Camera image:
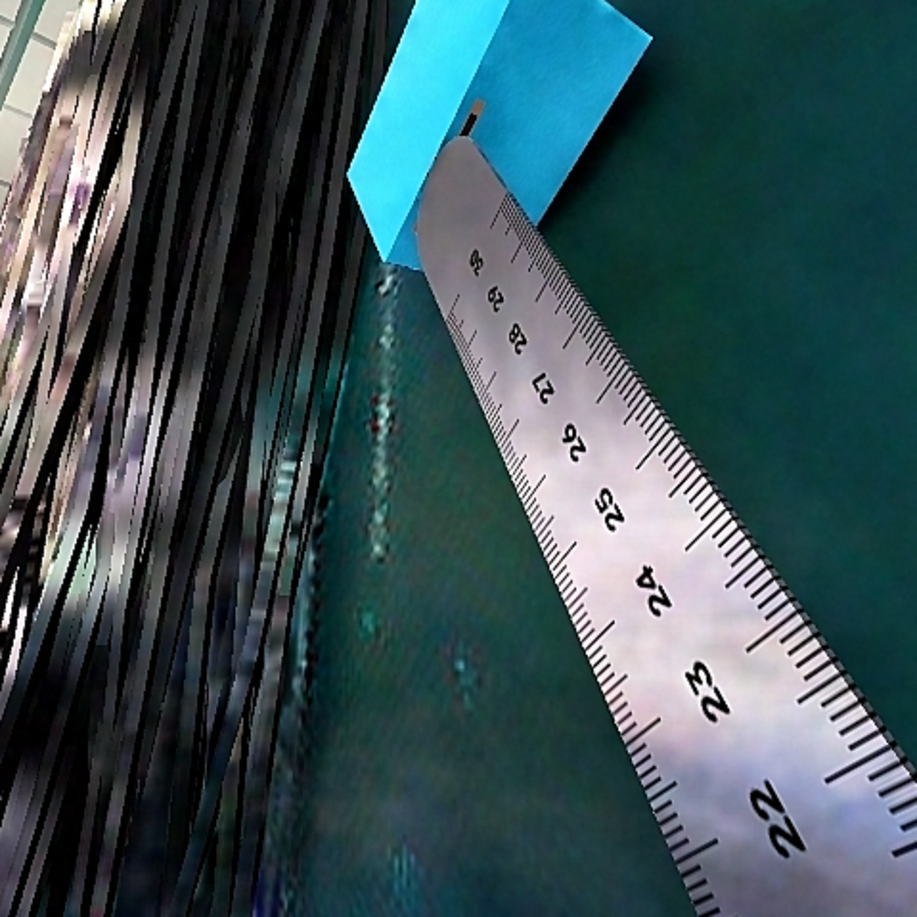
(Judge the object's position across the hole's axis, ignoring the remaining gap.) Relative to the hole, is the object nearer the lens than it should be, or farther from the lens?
Nearer
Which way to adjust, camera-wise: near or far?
Far.
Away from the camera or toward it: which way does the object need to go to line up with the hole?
away
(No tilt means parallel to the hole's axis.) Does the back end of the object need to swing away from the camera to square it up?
Yes
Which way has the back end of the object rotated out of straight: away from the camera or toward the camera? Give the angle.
Toward the camera, 4.9°
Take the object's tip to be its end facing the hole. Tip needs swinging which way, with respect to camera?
Toward the camera.
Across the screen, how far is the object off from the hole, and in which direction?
3.5 mm to the left
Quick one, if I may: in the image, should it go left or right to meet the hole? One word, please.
right
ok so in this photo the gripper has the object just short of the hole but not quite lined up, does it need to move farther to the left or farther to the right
farther to the right
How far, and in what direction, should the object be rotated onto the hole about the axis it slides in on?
3.0 degrees clockwise
